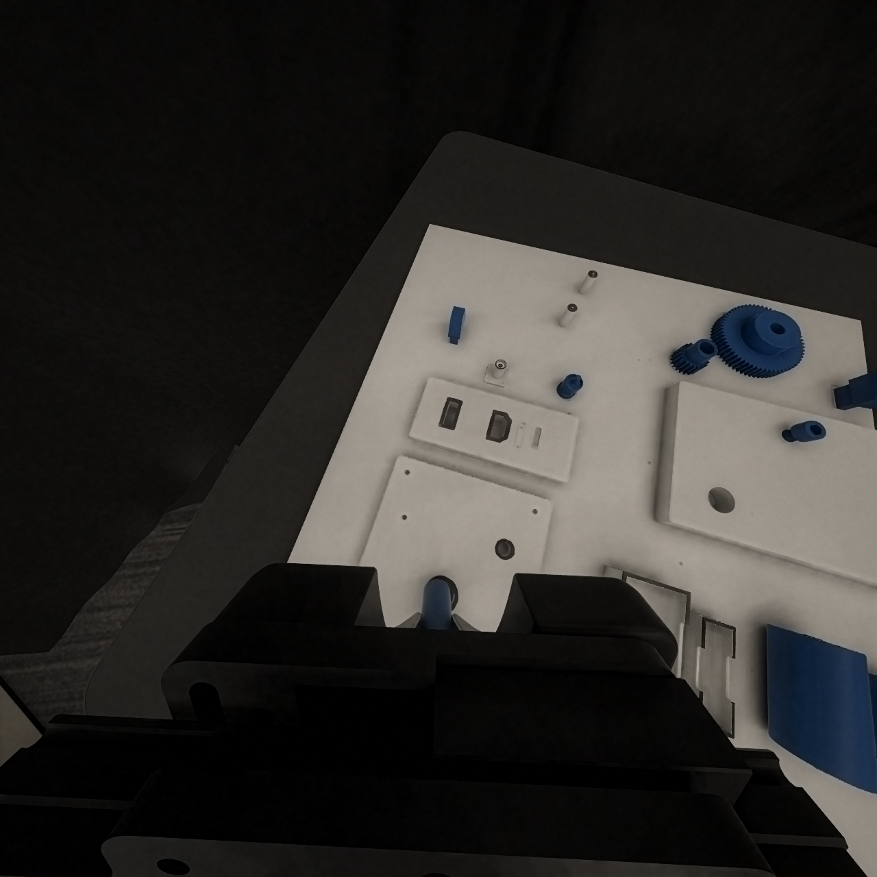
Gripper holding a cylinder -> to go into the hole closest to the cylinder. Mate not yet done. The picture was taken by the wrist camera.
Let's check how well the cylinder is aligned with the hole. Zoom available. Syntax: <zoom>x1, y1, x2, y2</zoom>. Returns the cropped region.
<zoom>370, 540, 470, 640</zoom>
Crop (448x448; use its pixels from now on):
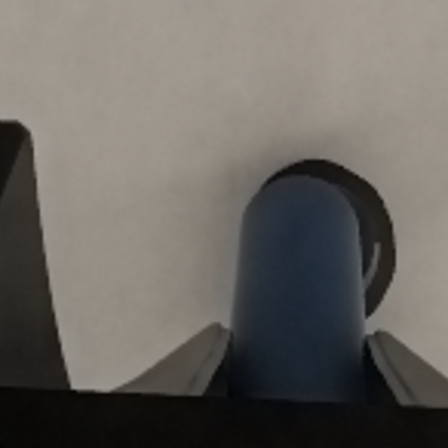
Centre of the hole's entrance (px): x=317, y=248
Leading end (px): x=299, y=233
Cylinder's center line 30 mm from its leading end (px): x=296, y=377
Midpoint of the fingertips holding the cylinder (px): x=290, y=363
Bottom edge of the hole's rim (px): x=317, y=319
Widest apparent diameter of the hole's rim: 138 px
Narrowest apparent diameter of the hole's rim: 123 px
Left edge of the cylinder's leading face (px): x=239, y=233
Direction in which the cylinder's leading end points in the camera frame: [0.01, 0.02, 1.00]
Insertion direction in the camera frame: [0.01, 0.28, 0.96]

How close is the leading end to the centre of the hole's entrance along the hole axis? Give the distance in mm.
Hard to tell when looking along the axis: roughly 0 to 21 mm. A side view would settle it.
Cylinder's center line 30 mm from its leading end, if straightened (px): x=296, y=300
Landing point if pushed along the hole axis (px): x=299, y=224

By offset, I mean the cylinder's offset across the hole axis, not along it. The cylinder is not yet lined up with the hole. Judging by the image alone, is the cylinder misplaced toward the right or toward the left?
Toward the left

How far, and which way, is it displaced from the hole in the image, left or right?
2.4 mm left

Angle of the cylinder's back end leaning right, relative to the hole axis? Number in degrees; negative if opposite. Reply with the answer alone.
0

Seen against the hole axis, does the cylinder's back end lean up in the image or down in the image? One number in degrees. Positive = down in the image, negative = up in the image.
15

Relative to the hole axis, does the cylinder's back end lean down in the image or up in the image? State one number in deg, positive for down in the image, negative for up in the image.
15

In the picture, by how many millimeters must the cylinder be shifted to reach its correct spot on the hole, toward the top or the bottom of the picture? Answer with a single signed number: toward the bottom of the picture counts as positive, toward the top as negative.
+3.1 mm

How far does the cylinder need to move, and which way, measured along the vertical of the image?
3.1 mm toward the bottom
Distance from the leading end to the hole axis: 3.9 mm
